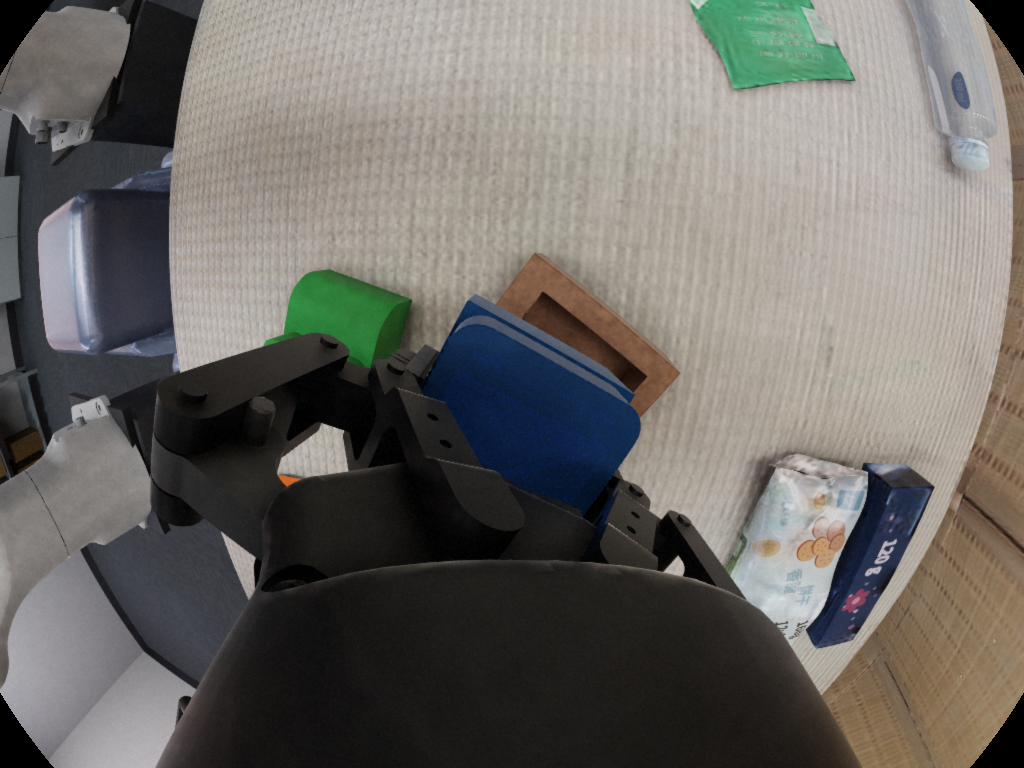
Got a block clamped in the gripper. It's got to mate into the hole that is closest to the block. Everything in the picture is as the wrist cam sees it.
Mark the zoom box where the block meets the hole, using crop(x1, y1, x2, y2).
crop(320, 150, 700, 530)
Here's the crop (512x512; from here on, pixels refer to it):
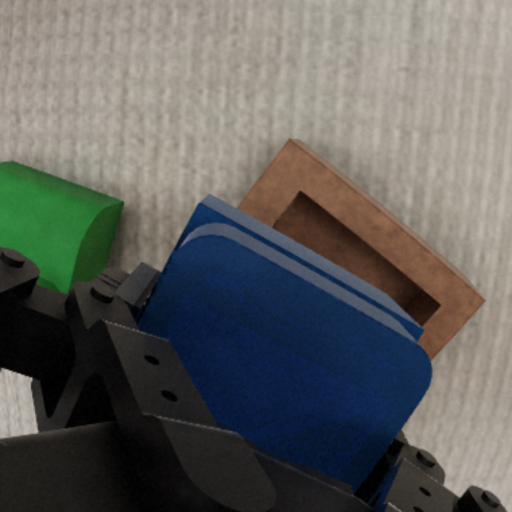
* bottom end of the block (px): (249, 332)
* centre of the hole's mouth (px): (315, 316)
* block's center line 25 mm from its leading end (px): (251, 361)
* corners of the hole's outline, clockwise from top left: (300, 190), (441, 305), (327, 427), (194, 327)
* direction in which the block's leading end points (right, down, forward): [-0.03, -0.27, 0.96]
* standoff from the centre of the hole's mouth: 32.0 mm
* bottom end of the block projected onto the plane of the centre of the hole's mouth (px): (264, 303)
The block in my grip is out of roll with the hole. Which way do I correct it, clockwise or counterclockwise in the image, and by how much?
Clockwise, by 8°.
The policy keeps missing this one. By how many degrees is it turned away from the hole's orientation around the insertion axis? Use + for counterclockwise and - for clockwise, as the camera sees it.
8°
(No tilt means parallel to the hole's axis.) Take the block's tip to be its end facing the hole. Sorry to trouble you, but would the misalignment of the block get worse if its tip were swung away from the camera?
Yes
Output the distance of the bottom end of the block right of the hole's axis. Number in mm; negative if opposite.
-19.0
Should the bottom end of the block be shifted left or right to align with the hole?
right
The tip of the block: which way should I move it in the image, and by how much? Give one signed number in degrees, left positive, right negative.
-10°
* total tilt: 11 degrees
